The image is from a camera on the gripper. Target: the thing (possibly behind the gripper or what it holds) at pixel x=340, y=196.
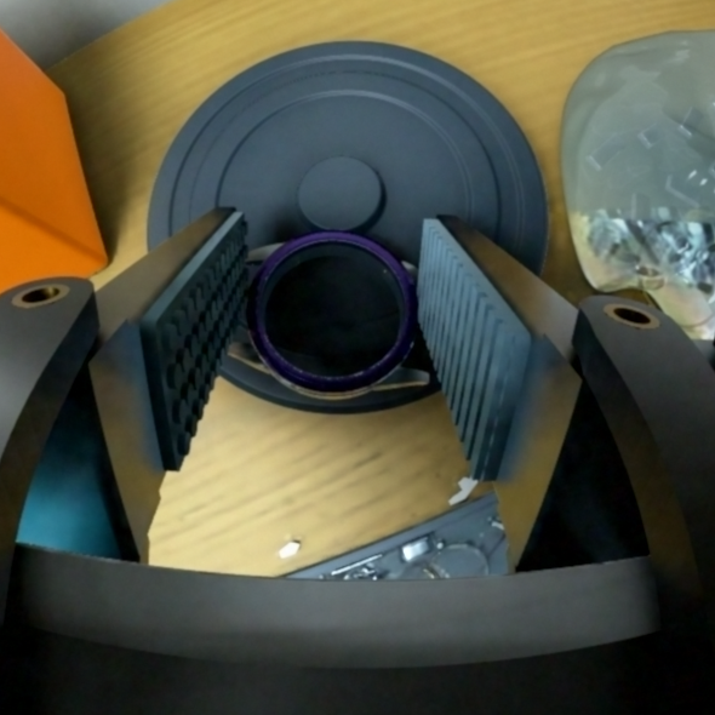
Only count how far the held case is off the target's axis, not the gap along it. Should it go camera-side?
No.
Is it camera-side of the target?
Yes.
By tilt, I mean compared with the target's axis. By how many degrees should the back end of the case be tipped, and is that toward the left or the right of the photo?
9.1°, toward the left.
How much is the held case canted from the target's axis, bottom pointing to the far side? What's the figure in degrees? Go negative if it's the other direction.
-5.2
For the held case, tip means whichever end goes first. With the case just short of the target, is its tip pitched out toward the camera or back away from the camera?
Out toward the camera
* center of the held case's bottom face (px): (332, 318)
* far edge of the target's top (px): (285, 48)
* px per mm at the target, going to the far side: 3.4
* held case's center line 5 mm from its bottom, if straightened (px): (330, 314)
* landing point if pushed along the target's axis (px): (335, 323)
